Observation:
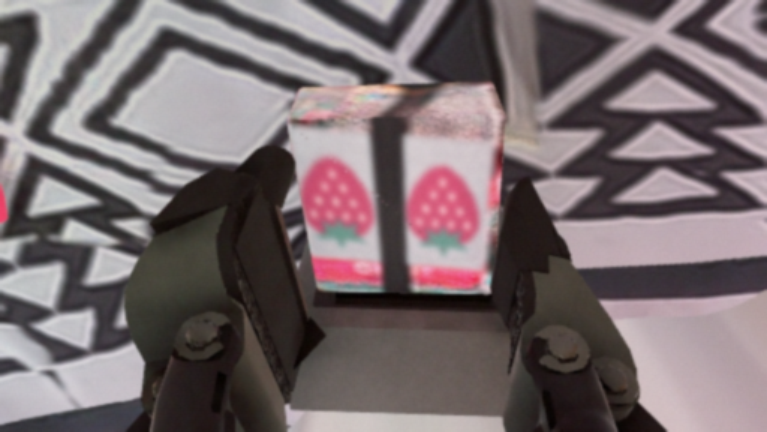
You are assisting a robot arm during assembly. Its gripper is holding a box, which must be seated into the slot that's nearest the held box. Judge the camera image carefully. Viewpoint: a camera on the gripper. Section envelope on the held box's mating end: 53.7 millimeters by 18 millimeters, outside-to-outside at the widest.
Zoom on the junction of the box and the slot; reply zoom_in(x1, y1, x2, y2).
zoom_in(170, 0, 540, 370)
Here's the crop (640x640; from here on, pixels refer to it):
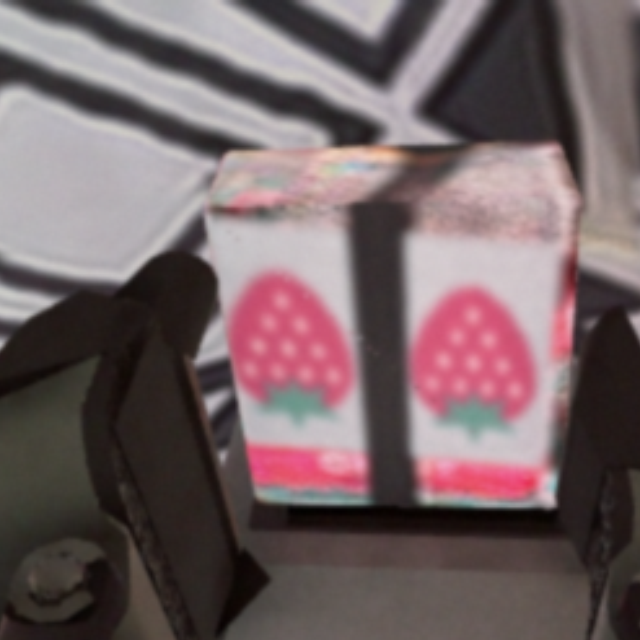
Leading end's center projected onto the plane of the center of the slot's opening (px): (405, 500)
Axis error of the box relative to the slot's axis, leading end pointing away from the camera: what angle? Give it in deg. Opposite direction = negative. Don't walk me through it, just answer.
8.3
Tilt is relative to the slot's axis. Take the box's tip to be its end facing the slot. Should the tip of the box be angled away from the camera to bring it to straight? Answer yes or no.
no
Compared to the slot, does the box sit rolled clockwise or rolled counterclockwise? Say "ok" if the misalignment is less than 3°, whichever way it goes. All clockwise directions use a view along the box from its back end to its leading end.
ok
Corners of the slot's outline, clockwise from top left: (286, 461), (564, 470), (584, 534), (275, 524)
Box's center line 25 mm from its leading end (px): (411, 361)
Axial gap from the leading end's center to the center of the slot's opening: 6.7 mm
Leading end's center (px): (407, 471)
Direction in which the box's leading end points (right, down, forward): [-0.01, 0.79, 0.62]
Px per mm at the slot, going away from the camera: 3.3
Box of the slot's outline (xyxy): [275, 461, 584, 534]
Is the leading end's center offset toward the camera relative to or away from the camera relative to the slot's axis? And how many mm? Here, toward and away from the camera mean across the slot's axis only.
Toward, 1.8 mm
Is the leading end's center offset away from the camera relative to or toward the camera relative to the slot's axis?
Toward
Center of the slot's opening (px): (427, 496)
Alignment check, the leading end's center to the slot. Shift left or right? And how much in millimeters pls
Right, 4.1 mm
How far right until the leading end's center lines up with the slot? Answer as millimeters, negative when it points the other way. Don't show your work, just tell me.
4.1
